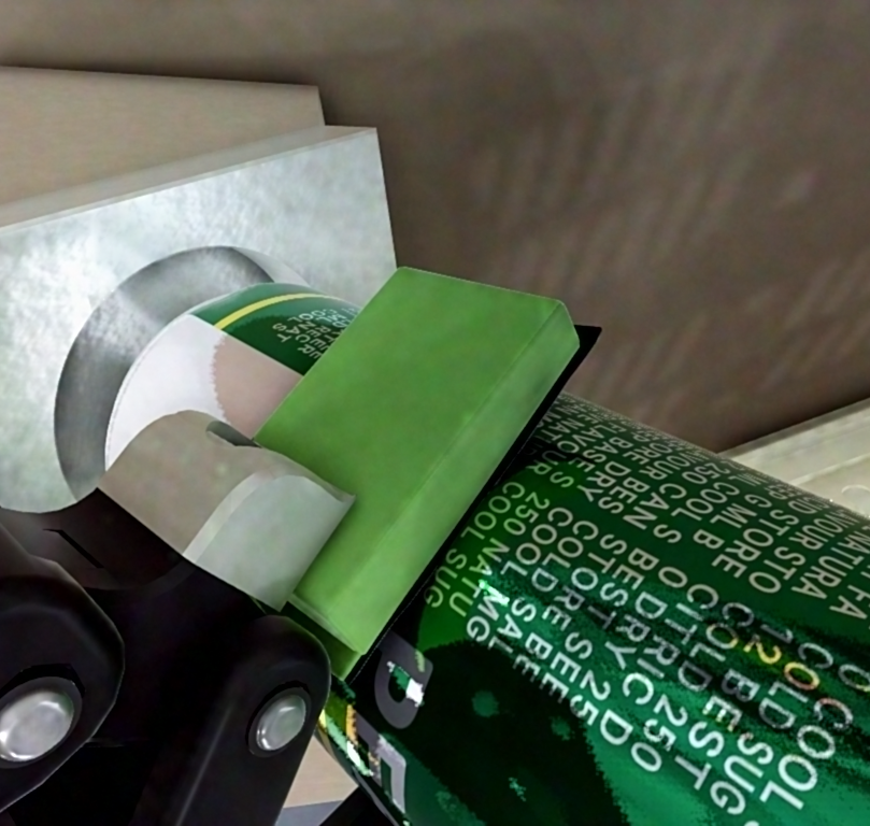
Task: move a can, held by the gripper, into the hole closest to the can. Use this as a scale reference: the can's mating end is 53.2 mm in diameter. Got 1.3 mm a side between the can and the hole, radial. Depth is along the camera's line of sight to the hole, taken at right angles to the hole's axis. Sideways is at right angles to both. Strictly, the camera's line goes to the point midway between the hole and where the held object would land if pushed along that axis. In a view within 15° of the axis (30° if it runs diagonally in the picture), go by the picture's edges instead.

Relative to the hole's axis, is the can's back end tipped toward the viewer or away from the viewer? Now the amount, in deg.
0°
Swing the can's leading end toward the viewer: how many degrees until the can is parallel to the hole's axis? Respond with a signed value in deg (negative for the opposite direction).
0
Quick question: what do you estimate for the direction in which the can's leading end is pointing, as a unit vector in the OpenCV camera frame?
[-0.66, -0.33, 0.67]
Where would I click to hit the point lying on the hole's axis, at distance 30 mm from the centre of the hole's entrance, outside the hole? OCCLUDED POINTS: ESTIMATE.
(320, 456)
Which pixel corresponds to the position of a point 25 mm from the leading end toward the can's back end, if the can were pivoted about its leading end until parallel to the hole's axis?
(329, 464)
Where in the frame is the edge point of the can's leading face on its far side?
(332, 465)
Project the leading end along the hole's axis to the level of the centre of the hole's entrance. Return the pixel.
(231, 416)
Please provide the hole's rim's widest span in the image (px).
322 px
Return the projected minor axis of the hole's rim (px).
273 px
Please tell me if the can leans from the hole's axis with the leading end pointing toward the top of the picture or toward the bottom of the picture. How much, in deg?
up, 5°
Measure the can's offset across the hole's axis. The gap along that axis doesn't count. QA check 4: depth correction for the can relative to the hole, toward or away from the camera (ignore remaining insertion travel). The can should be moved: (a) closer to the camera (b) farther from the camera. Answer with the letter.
a
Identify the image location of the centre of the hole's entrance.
(217, 405)
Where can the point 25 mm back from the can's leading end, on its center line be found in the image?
(323, 476)
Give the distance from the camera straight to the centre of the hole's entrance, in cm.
14.6 cm
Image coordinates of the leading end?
(242, 421)
